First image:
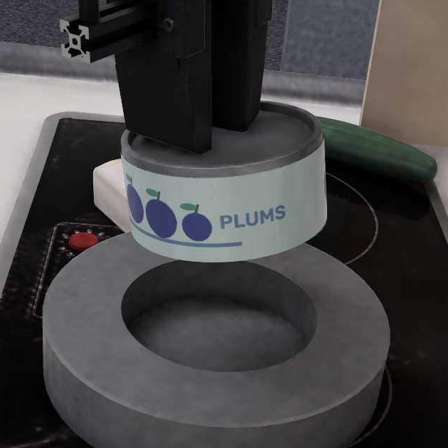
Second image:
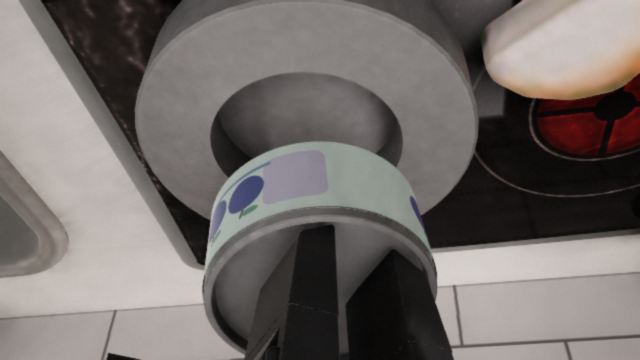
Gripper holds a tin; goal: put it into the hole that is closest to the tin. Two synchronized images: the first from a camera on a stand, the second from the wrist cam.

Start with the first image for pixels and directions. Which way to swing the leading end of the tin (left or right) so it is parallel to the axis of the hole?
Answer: left

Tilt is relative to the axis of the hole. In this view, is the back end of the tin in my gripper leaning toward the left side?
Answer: Yes

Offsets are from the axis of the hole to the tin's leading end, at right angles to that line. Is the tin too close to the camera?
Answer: No.

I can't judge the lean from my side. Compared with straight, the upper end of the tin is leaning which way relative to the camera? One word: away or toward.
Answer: away

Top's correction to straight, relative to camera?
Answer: 6° toward the camera.
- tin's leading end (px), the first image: [229, 218]
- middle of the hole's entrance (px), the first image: [220, 310]
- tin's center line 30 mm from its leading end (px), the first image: [222, 130]
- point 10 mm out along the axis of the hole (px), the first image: [223, 286]
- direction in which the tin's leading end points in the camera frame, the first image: [0.04, 0.88, 0.48]
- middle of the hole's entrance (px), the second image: [306, 148]
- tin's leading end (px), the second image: [315, 226]
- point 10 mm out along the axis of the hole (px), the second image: [305, 169]
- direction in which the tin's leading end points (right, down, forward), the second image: [-0.06, -0.62, 0.78]
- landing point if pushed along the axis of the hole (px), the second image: [317, 147]
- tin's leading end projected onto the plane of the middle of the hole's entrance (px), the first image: [221, 303]

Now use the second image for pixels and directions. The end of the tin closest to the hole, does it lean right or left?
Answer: It leans left.

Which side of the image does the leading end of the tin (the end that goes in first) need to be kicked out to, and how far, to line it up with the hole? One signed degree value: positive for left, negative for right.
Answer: -4°

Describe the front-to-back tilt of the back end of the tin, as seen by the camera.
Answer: Leaning toward the camera
